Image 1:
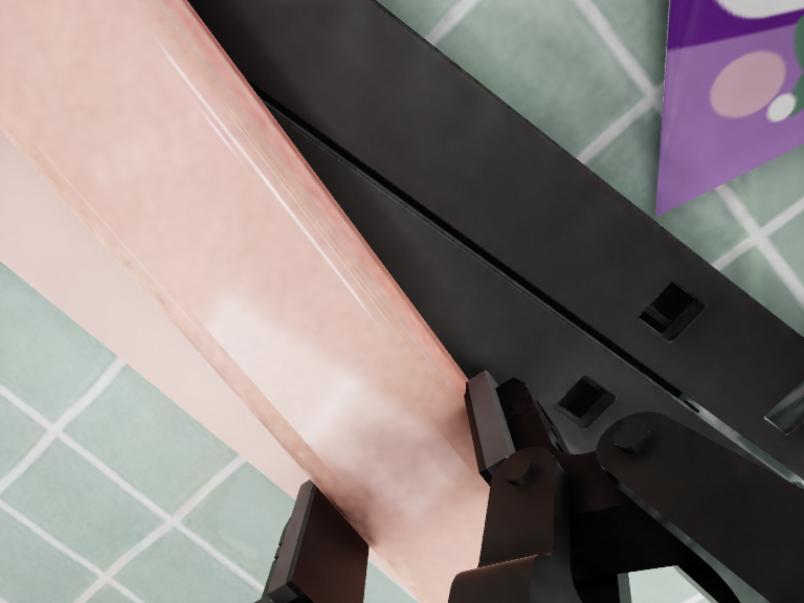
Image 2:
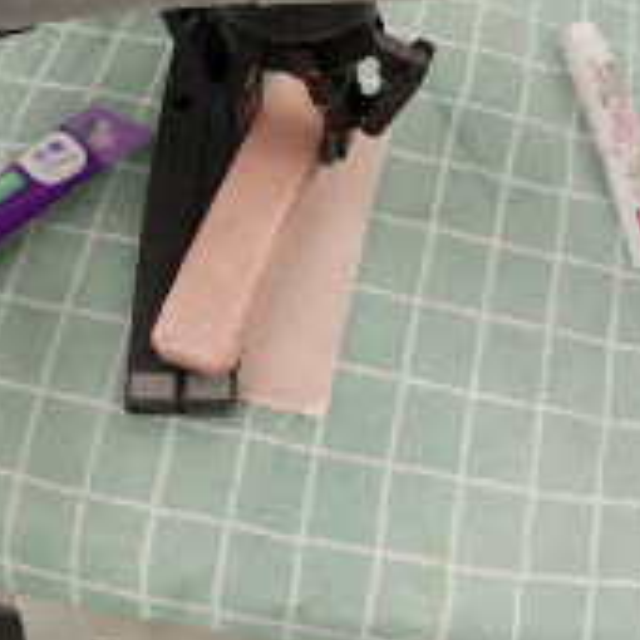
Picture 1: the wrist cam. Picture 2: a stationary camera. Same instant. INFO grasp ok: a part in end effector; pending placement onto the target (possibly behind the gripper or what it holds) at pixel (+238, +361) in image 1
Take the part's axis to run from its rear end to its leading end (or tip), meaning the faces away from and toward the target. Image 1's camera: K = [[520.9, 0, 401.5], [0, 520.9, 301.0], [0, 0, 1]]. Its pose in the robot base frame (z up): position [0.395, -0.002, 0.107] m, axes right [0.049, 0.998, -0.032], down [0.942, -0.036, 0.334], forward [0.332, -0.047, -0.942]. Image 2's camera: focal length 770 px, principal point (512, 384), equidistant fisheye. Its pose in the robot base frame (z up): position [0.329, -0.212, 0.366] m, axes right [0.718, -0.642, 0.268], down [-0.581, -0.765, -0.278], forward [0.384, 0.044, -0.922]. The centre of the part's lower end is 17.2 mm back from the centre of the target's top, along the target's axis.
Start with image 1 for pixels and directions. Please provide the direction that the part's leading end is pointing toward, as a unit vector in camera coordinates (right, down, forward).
[0.02, -0.31, 0.95]
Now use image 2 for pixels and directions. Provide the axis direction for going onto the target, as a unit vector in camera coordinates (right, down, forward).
[-0.27, 0.28, 0.92]
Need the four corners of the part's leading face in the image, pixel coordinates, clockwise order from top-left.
(292, 66), (360, 88), (227, 382), (149, 353)
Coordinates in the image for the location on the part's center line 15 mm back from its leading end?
(258, 193)
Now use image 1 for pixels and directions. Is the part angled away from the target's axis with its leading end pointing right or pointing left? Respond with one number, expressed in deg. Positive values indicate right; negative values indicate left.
0
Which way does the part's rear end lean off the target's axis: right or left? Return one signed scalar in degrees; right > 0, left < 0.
0
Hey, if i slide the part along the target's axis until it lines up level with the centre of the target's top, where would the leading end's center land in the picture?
(322, 292)
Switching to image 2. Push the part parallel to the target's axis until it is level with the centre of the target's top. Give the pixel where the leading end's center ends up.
(260, 221)
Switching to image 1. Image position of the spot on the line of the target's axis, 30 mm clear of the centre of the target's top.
(198, 417)
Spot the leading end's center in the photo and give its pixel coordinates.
(309, 314)
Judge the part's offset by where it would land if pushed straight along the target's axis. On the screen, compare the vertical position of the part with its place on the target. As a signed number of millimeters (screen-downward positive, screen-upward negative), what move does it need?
+22.0 mm
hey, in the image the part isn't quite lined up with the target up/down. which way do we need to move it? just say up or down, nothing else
down
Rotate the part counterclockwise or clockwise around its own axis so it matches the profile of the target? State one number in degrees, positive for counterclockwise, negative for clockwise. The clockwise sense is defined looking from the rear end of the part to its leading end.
9
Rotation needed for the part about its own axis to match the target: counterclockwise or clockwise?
counterclockwise
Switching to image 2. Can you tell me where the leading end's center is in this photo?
(259, 207)
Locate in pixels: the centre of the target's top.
(316, 236)
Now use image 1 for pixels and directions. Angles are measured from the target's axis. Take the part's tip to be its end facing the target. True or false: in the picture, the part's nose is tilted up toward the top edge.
False
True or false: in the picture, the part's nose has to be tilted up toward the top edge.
True
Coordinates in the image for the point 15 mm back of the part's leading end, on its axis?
(296, 336)
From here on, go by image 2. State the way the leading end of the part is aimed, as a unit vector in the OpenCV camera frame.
[-0.24, 0.27, 0.93]
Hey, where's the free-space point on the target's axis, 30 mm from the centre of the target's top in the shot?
(318, 211)
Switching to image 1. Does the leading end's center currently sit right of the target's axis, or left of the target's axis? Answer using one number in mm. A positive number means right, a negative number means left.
25.9
